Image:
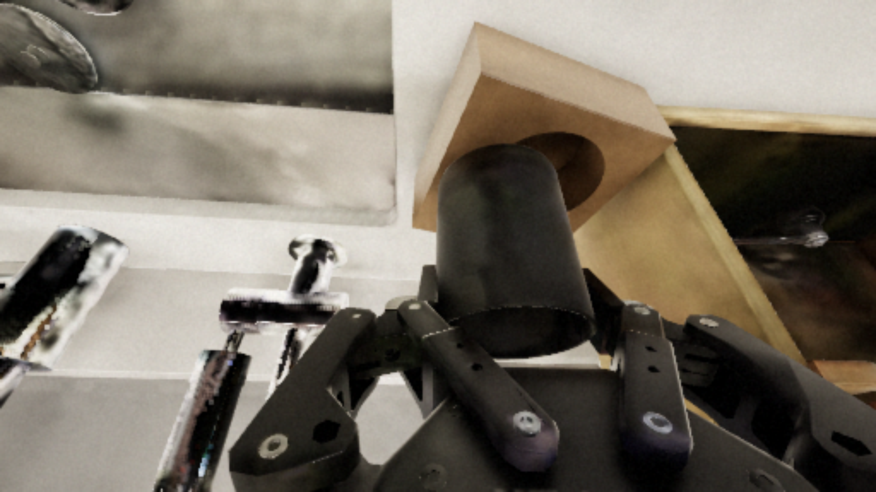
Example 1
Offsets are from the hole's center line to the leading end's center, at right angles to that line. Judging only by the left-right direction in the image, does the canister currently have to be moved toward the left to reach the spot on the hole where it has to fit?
No
